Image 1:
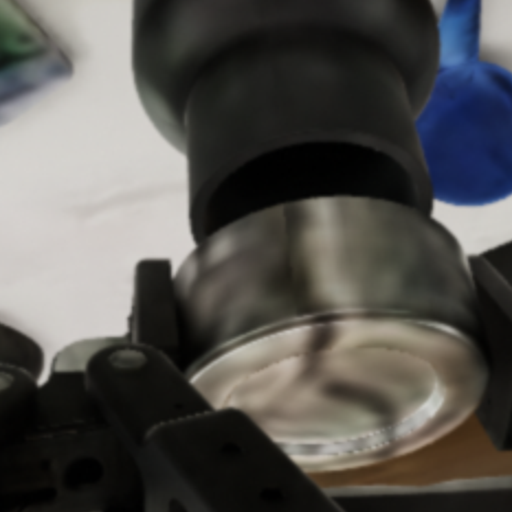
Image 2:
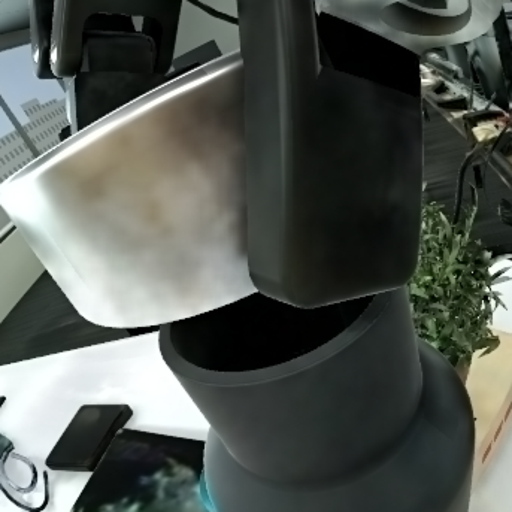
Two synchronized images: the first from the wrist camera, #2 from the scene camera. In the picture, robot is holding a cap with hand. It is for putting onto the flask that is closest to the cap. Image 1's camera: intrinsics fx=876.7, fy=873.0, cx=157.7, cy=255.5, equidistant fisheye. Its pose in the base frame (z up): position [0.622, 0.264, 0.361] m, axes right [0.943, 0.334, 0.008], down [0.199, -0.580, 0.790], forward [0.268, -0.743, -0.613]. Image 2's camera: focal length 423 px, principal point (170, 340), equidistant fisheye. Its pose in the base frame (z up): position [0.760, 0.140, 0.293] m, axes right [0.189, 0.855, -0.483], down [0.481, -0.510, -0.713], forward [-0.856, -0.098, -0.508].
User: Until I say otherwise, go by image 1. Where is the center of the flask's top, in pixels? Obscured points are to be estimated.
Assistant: (313, 219)

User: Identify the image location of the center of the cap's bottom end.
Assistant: (319, 296)

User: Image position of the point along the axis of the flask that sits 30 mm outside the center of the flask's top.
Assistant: (332, 350)

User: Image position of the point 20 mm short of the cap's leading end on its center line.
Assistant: (332, 390)

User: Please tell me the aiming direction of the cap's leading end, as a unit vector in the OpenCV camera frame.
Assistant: [-0.01, -0.78, 0.62]

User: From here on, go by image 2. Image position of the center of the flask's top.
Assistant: (270, 285)

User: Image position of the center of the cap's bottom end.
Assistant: (221, 215)

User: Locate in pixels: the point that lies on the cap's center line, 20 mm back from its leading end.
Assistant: (163, 108)

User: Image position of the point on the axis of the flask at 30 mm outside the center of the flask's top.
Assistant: (196, 138)

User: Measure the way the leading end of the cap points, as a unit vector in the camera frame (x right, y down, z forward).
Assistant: [0.47, 0.72, 0.51]

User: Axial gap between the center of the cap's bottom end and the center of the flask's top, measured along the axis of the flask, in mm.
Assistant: 16.7 mm

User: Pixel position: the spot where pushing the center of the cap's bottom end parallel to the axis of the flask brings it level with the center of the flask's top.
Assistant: (260, 292)

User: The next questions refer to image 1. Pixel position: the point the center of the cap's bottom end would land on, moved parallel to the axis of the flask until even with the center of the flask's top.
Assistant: (309, 227)

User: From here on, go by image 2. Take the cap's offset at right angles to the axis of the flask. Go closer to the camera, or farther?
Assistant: Farther.
